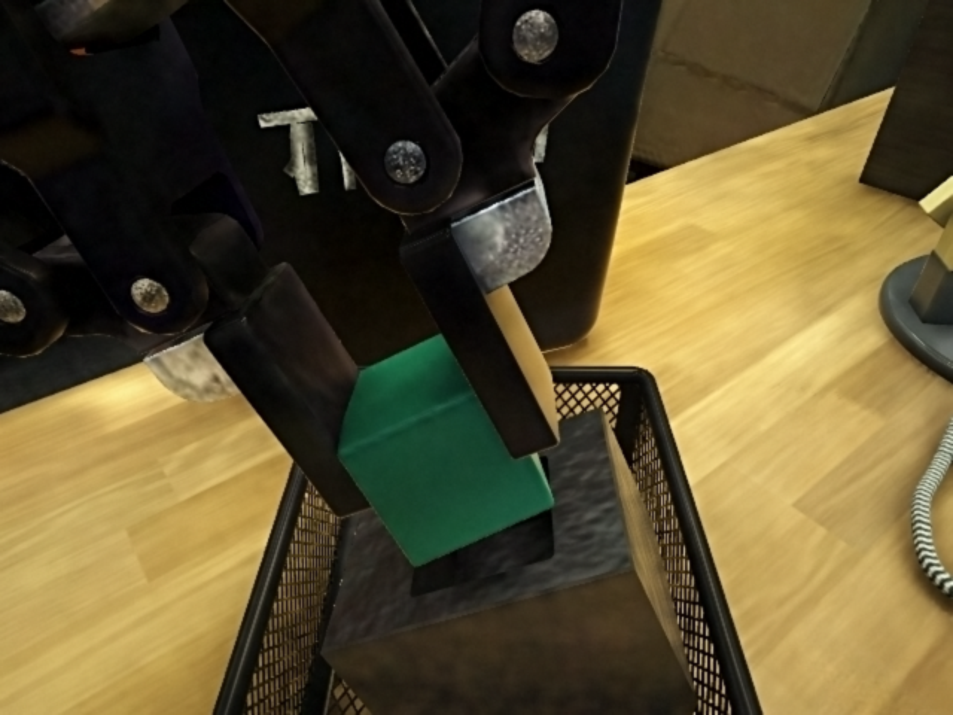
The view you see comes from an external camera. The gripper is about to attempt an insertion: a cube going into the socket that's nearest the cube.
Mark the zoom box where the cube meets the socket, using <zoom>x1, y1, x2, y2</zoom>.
<zoom>290, 280, 630, 620</zoom>
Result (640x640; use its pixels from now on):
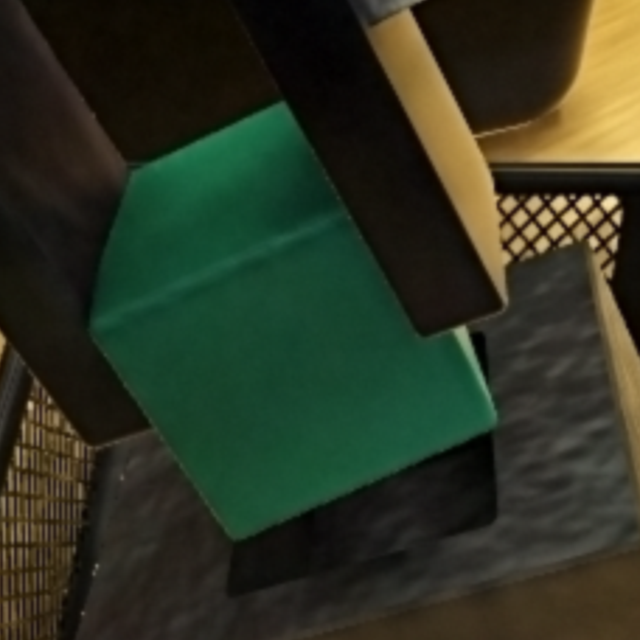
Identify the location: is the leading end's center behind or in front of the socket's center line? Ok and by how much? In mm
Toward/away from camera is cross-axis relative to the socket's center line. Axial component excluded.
4 mm in front
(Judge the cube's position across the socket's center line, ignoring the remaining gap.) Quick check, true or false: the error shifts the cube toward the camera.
True
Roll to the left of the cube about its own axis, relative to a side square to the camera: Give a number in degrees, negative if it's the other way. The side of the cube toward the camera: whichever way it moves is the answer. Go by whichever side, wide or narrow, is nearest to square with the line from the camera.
12
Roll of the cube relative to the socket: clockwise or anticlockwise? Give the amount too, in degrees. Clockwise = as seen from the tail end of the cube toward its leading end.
10° anticlockwise
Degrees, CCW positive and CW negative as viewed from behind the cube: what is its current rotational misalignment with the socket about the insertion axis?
10°
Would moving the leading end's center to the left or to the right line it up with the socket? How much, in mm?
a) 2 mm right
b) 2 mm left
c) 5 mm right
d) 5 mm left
b
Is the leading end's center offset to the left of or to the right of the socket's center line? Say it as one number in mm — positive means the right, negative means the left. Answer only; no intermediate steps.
2
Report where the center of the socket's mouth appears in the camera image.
(363, 455)
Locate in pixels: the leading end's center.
(350, 398)
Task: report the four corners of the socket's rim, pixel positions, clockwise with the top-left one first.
(257, 402), (485, 329), (498, 523), (223, 600)
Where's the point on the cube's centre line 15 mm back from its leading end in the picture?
(279, 279)
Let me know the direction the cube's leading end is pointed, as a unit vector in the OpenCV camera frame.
[0.42, 0.80, 0.44]
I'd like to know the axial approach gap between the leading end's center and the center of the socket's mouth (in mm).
9
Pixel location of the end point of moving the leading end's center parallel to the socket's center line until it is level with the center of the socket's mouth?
(389, 466)
